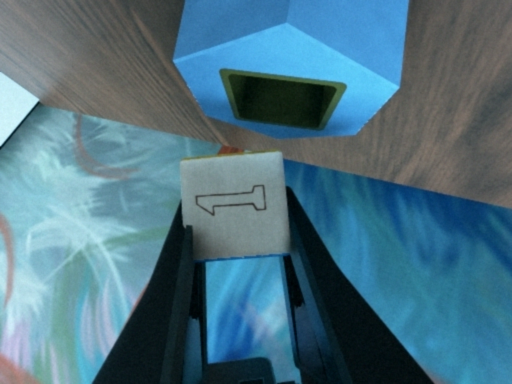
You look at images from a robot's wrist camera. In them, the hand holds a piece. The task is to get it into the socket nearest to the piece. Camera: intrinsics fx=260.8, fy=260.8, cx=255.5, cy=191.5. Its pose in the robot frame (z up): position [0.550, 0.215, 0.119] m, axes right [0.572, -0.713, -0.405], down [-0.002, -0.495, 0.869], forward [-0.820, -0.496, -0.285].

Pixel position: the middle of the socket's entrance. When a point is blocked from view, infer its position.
[279, 105]
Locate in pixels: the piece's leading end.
[235, 163]
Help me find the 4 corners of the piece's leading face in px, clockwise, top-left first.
[177, 157], [282, 147], [278, 167], [203, 174]
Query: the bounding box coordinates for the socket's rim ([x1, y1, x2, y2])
[226, 73, 338, 128]
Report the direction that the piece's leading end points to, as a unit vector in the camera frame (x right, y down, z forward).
[-0.08, -0.99, 0.09]
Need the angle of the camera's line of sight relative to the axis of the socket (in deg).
65°
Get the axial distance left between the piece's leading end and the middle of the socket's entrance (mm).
21.0 mm
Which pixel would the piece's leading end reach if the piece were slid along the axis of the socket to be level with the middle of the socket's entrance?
[245, 105]
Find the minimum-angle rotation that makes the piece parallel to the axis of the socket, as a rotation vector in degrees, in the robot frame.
[-12, -7, -2]
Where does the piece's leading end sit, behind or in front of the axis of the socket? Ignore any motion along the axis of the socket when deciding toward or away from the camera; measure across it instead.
behind
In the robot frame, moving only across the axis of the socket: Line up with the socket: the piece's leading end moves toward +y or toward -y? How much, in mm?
-y, 6.6 mm
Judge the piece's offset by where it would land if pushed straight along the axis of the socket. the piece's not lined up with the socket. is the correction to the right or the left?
to the right
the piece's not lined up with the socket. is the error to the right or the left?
to the left
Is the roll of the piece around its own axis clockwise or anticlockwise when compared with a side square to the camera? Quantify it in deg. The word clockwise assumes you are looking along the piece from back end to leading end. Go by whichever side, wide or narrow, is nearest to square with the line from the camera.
anticlockwise, 6°
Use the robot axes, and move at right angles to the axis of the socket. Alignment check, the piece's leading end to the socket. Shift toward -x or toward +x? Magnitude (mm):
+x, 10.5 mm
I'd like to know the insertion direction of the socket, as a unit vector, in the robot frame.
[0.00, 0.32, -0.95]
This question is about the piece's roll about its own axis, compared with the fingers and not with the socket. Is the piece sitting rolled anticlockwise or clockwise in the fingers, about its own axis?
anticlockwise
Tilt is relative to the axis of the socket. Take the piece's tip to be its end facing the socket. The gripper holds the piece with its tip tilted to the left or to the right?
The tip is tilted to the left.
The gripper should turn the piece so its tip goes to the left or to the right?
So the tip goes to the right.
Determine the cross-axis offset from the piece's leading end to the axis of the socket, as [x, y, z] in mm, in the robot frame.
[10.5, -6.6, -2.2]
